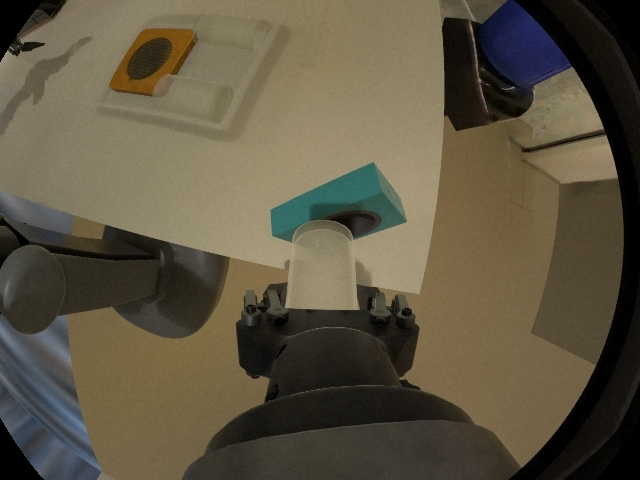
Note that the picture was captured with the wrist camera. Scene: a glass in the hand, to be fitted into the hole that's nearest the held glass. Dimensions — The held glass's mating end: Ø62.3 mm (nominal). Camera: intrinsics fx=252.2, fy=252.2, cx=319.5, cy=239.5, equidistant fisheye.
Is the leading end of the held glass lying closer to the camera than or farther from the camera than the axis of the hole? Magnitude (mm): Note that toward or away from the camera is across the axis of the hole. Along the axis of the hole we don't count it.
Unclear from this view: somewhere between 10 mm closer and 2 mm farther. I'd look again from closer, or from another side.

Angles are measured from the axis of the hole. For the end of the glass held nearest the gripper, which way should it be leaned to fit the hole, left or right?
right

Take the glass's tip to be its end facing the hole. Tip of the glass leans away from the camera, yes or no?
Yes

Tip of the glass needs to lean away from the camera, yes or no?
No

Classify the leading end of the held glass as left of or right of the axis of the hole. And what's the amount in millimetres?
Left, 27 mm

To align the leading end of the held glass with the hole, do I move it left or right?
Right
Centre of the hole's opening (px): (346, 226)
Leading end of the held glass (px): (323, 238)
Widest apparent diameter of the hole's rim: 59 px
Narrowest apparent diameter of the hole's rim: 22 px
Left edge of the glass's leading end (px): (295, 240)
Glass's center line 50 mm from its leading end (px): (322, 280)
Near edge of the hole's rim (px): (346, 214)
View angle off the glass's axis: 52°
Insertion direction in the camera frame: [-0.14, -0.93, 0.34]
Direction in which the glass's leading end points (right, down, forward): [0.02, -0.79, 0.61]
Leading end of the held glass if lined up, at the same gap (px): (348, 235)
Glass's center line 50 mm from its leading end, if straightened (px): (330, 285)
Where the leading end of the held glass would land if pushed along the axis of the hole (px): (321, 229)
